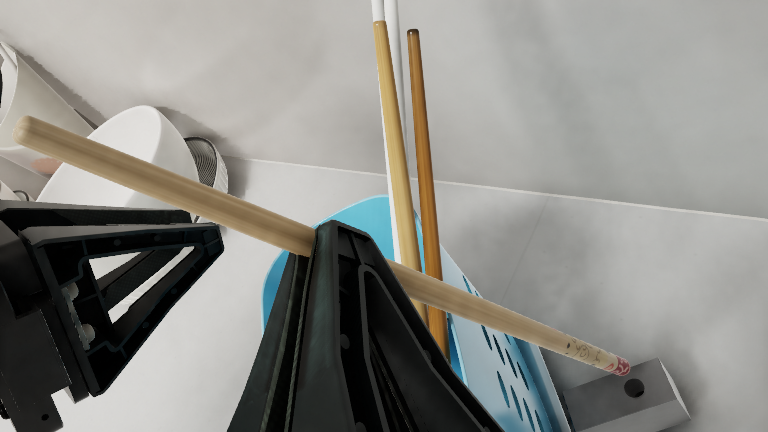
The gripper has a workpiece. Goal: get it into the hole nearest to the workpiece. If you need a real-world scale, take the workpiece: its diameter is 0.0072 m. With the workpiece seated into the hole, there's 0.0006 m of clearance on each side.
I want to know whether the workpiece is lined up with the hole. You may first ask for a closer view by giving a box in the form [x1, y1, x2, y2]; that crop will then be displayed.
[580, 330, 680, 430]
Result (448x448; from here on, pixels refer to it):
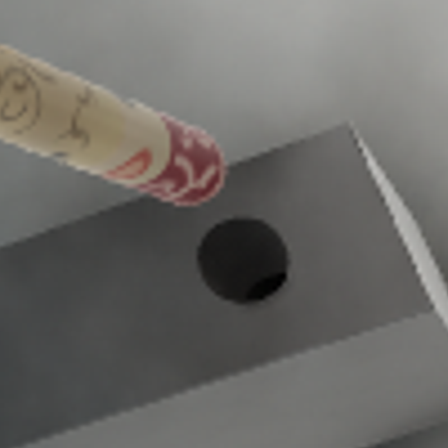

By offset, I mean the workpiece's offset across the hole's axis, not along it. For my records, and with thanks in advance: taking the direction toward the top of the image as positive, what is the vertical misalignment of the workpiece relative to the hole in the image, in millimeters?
+5 mm

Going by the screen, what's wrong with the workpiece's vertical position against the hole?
It's high

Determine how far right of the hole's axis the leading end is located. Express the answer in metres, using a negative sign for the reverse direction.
0.000

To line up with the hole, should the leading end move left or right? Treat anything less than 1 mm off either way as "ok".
ok

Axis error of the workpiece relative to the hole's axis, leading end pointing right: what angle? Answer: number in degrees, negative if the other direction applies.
7

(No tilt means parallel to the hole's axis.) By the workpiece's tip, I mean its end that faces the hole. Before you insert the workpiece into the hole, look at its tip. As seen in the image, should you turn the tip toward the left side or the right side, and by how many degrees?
The left side, 7 degrees

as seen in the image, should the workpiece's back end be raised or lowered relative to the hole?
it should be raised.

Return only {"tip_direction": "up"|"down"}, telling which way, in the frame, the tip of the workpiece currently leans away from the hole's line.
{"tip_direction": "up"}

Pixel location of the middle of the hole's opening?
(242, 259)

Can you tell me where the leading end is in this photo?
(190, 168)

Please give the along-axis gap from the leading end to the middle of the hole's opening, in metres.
0.013

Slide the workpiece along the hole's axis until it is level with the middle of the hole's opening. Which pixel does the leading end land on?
(228, 216)

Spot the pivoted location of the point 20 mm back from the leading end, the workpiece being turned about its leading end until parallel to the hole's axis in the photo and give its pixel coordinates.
(128, 88)

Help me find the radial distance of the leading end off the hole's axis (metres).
0.005
